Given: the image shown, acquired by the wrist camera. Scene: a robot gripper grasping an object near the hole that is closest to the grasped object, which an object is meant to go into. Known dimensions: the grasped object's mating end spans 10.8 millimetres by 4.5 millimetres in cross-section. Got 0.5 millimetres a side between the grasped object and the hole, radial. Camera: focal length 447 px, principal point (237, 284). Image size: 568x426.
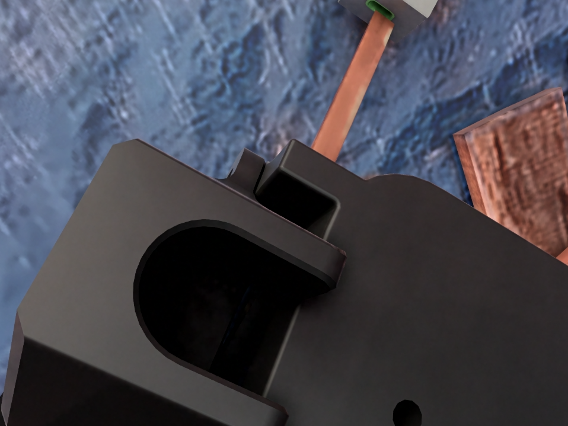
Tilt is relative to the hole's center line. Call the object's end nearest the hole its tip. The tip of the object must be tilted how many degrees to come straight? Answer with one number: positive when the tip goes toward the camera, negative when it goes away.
+14°
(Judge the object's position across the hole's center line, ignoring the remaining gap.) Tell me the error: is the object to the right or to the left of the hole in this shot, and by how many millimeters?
To the right, 3 millimeters
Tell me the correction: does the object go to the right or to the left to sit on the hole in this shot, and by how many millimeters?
To the left, 3 millimeters
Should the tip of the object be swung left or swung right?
It should be swung right.
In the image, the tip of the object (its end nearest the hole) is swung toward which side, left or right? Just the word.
left
